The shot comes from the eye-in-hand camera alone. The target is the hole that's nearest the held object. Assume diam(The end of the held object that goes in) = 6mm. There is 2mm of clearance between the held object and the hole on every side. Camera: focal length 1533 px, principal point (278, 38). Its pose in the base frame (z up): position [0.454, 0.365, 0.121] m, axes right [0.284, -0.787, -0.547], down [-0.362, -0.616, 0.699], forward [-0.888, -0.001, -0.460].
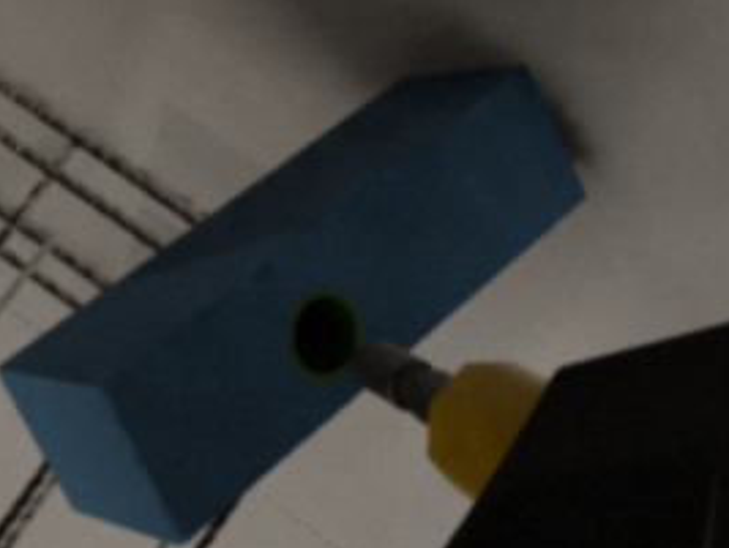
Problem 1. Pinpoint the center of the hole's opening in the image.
(325, 335)
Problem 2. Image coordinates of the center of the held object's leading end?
(360, 355)
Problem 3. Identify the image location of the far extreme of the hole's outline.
(355, 338)
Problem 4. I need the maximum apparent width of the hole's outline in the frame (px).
78
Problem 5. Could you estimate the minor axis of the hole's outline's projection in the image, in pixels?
61
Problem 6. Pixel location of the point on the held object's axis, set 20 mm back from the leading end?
(439, 400)
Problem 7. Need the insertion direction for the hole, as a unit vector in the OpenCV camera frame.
[-0.56, 0.10, 0.82]
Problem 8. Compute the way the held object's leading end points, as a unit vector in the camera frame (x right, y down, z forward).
[-0.38, -0.05, 0.93]
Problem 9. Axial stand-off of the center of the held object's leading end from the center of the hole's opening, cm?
1.59 cm
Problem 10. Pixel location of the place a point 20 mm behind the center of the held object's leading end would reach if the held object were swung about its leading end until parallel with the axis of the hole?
(472, 368)
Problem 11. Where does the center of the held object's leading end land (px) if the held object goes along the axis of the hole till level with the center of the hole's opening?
(284, 346)
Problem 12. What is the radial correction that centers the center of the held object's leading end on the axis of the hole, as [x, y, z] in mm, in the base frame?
[-1.5, -3.7, -5.1]
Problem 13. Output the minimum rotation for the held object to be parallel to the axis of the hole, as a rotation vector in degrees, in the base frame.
[6, 14, -3]
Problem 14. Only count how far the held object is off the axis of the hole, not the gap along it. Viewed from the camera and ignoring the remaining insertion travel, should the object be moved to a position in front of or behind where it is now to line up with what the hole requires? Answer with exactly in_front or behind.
behind
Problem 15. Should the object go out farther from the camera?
Yes
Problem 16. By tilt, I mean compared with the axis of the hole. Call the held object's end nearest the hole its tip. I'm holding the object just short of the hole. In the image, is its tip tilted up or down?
Up
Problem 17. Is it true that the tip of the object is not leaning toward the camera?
Yes
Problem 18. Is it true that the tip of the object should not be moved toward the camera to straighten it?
No
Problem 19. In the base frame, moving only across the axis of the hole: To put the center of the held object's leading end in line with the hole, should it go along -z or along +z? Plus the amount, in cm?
0.51 cm -z
